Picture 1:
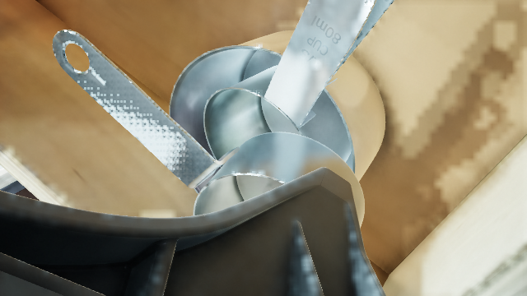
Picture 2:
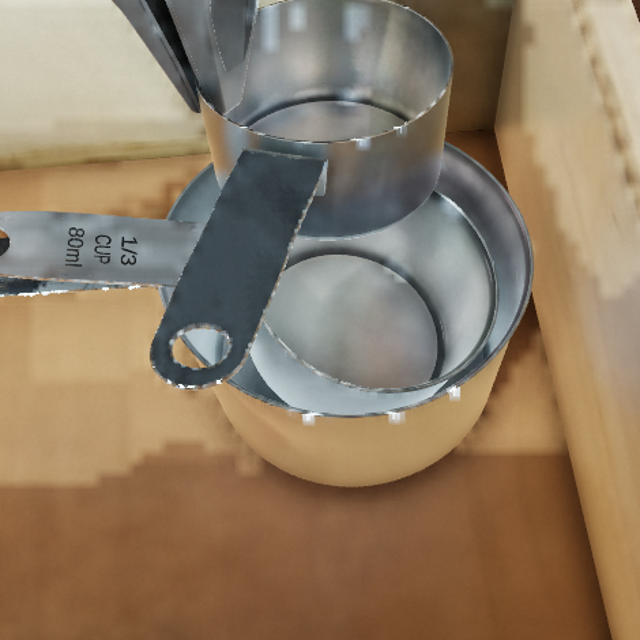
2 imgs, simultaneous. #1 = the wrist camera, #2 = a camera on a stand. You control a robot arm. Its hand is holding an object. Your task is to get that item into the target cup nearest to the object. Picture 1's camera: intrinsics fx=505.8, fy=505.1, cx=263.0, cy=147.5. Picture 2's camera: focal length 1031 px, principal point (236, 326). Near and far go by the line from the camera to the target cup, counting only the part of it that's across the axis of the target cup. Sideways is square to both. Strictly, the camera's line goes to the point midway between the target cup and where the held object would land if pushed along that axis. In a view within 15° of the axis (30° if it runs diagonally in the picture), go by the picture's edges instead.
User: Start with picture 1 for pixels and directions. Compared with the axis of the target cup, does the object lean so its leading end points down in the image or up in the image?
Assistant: up
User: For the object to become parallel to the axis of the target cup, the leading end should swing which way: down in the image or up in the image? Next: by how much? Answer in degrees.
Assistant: 11 deg down
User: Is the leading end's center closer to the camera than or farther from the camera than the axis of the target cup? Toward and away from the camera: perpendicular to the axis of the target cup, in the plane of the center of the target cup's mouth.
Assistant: closer
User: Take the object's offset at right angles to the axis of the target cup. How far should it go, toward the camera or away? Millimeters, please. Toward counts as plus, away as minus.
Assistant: -6.4 mm
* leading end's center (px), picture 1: (295, 189)
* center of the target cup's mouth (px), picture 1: (255, 151)
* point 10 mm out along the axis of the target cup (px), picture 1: (241, 163)
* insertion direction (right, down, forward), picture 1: [0.53, -0.43, 0.74]
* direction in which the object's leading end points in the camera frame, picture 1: [0.38, -0.55, 0.74]
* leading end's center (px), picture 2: (328, 169)
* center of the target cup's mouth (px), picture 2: (341, 253)
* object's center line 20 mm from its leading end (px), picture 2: (327, 99)
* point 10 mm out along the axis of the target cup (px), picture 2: (341, 227)
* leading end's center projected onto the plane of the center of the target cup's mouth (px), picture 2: (328, 181)
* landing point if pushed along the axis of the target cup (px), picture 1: (300, 183)
